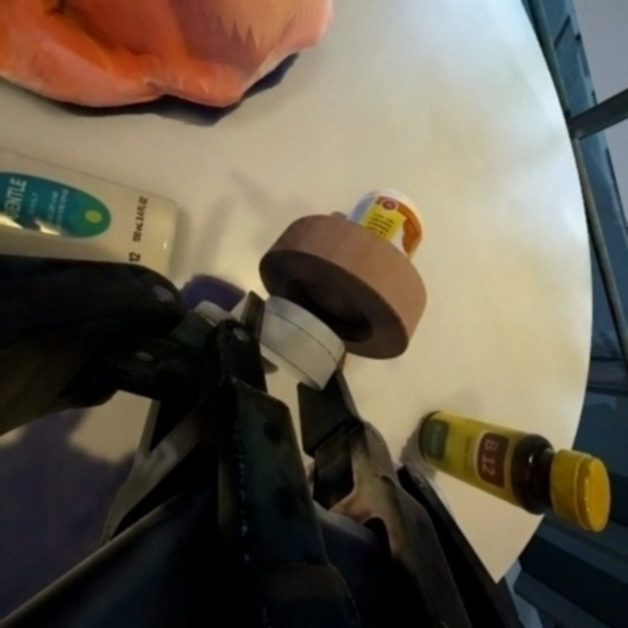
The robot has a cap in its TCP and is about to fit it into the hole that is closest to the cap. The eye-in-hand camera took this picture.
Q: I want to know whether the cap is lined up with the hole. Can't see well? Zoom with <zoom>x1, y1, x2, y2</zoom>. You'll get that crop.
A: <zoom>190, 200, 400, 410</zoom>
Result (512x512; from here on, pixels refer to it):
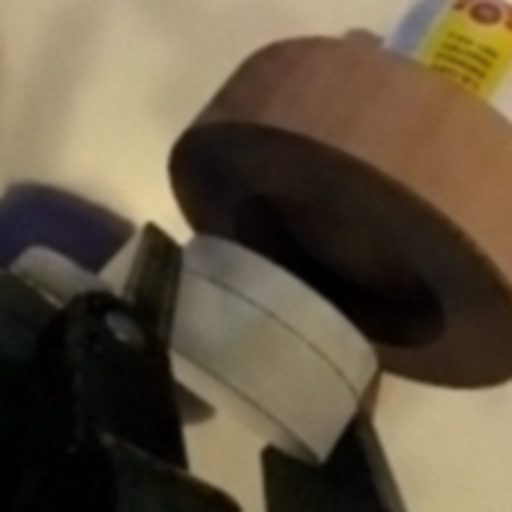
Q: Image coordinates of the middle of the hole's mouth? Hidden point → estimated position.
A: (333, 277)
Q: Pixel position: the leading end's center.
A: (279, 308)
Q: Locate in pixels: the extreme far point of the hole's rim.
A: (309, 311)
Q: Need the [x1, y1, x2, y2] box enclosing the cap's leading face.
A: [187, 235, 377, 374]
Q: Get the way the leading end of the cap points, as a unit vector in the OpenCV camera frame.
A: [0.54, -0.78, 0.31]
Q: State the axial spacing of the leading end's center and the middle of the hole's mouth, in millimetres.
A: 11 mm
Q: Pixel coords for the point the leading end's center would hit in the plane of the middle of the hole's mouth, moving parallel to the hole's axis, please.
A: (314, 256)
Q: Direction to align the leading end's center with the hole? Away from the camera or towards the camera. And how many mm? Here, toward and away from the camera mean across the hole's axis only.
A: away, 3 mm
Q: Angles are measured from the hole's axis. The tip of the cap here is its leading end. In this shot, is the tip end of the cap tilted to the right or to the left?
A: It's tilted to the right.
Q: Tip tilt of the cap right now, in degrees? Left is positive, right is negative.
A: -2°
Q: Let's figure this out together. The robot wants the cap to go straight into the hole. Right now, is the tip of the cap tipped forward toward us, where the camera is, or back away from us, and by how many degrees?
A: Forward toward us, 4 degrees.
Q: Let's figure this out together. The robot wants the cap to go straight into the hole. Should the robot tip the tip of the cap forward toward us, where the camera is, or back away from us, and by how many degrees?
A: Back away from us, 4 degrees.
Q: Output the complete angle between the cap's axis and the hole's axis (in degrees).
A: 4 degrees
